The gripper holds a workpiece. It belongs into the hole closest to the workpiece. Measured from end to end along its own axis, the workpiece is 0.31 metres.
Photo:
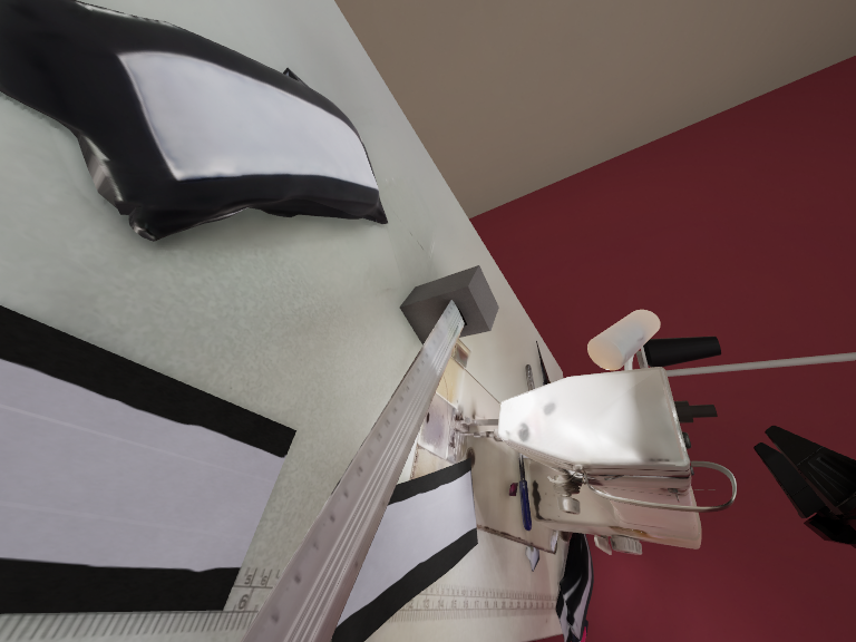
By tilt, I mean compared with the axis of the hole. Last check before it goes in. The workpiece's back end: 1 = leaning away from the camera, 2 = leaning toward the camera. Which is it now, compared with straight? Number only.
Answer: 2
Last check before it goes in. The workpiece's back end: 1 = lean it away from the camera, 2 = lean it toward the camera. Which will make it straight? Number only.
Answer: 1
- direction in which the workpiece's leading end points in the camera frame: [0.28, -0.41, 0.87]
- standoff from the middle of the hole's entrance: 3.5 mm
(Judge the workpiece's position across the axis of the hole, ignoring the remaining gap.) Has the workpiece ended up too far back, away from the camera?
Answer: No
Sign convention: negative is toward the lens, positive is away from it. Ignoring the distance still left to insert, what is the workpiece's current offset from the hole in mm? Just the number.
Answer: -3.4
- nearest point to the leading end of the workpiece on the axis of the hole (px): (458, 315)
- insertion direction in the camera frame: [0.35, -0.57, 0.74]
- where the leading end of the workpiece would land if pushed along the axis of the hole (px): (459, 310)
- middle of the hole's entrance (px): (459, 313)
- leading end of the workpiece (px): (458, 312)
